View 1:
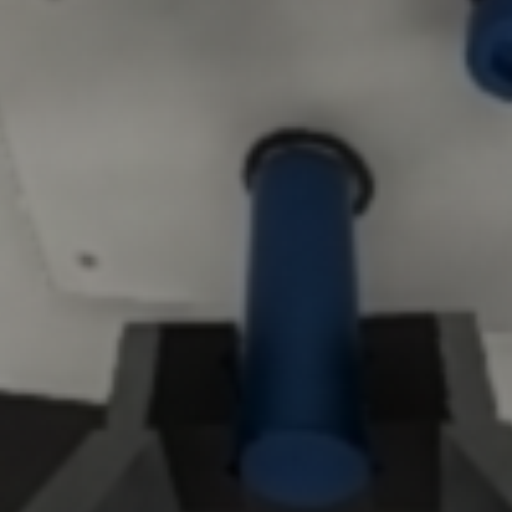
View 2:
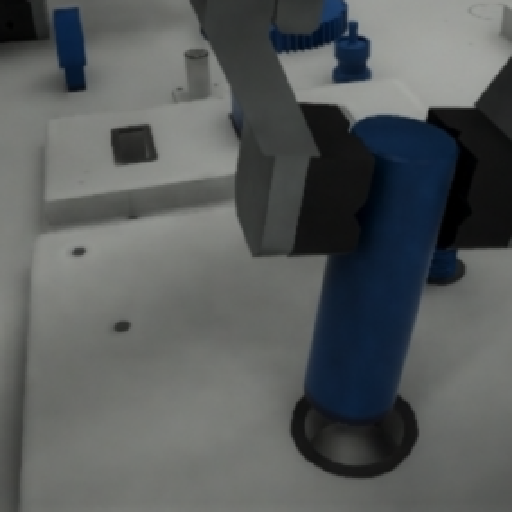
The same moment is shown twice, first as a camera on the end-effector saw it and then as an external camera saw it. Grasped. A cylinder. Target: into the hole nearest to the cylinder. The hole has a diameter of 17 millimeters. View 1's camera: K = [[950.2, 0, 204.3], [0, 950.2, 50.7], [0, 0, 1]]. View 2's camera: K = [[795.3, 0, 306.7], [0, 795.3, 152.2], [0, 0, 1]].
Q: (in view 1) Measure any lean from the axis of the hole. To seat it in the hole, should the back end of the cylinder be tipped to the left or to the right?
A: left
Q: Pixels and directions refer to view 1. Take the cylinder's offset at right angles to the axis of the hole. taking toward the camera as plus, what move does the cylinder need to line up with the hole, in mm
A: -3.0 mm
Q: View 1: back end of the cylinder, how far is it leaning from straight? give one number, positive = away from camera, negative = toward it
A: -2.3°
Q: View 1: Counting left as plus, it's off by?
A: 0.9 mm
